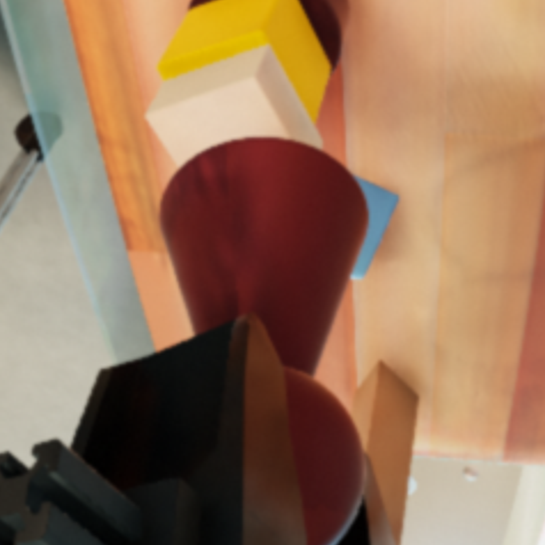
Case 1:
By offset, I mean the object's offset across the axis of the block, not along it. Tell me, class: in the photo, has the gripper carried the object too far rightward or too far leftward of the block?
It has carried it too far rightward.
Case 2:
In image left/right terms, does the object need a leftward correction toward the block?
Yes
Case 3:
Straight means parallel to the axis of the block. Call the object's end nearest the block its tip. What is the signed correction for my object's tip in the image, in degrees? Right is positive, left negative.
11°
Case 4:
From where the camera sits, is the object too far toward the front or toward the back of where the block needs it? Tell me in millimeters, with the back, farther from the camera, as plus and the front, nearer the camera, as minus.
-9 mm
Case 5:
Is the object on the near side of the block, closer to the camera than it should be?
Yes
